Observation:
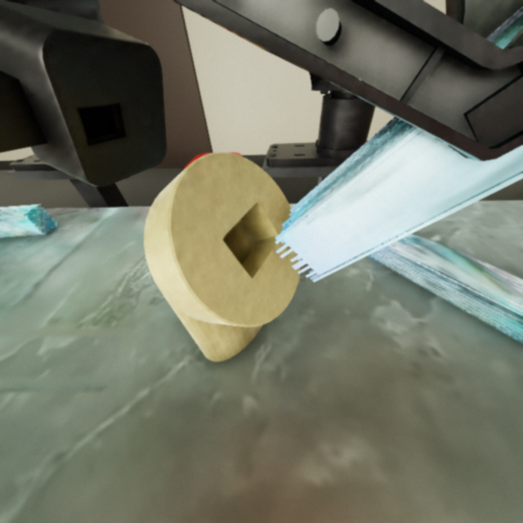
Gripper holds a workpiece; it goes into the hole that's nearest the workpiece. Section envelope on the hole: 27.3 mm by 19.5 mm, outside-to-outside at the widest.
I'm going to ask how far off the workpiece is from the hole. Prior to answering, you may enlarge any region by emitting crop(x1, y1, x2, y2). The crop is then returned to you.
crop(203, 110, 523, 430)
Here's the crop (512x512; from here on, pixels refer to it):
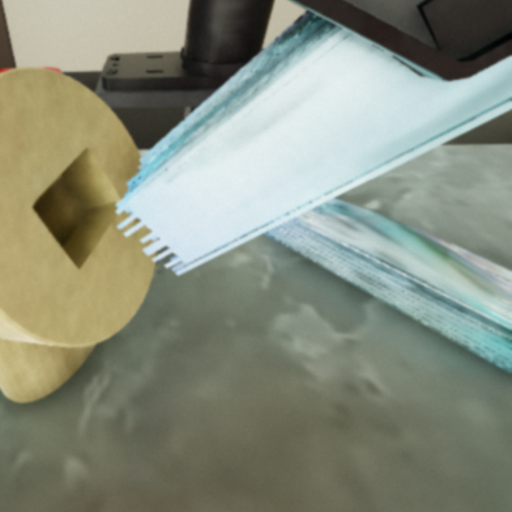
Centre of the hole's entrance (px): (84, 204)
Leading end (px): (154, 211)
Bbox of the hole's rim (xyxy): [29, 145, 124, 271]
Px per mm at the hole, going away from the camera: 2.7
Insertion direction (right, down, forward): [-0.72, 0.13, 0.68]
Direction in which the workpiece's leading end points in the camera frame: [-0.59, 0.45, 0.67]
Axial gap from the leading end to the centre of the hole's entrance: 19.8 mm
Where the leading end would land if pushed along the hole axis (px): (87, 227)

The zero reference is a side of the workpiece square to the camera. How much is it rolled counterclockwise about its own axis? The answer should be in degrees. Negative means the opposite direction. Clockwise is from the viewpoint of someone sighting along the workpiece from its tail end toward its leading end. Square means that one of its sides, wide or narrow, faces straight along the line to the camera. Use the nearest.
19

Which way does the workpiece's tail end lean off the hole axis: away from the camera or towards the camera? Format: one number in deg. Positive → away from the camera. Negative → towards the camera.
0

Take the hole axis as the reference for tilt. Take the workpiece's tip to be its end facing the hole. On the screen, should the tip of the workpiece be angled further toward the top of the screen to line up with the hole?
Yes

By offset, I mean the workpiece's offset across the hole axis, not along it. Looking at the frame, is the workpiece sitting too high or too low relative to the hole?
Too low

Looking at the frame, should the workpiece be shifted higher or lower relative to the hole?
Higher
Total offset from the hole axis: 5.7 mm
